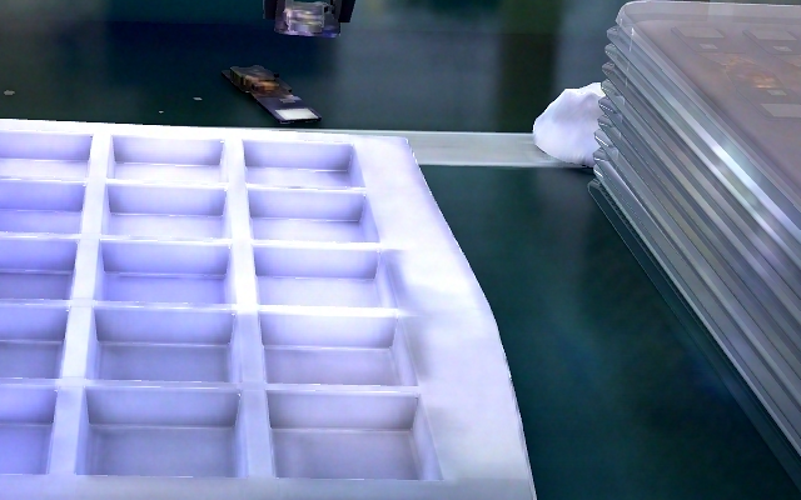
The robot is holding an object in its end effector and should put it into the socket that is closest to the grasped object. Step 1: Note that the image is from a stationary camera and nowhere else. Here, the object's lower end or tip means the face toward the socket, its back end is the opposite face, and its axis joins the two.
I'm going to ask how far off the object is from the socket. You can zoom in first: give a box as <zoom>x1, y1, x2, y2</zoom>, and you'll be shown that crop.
<zoom>160, 0, 430, 270</zoom>
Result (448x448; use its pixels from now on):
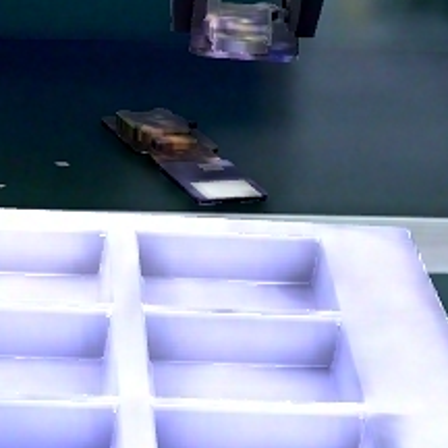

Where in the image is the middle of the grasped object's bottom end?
(243, 35)

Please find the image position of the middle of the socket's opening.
(234, 268)

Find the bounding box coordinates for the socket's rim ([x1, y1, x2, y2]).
[134, 229, 340, 310]

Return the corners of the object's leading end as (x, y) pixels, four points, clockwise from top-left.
(191, 9), (296, 17), (298, 63), (188, 55)

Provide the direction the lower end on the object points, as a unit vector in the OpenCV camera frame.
[-0.09, 0.92, 0.39]

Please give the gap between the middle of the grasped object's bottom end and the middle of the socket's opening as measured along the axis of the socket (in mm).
56 mm

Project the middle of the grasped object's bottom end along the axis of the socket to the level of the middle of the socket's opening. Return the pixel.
(231, 252)

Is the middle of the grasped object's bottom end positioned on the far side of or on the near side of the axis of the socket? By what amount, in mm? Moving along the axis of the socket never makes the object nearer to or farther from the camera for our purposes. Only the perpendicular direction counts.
far side, 12 mm

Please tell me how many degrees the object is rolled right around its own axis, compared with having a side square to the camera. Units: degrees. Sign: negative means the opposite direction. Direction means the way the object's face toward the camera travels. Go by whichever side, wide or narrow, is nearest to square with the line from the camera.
1

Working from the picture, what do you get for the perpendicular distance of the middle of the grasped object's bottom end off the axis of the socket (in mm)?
13 mm
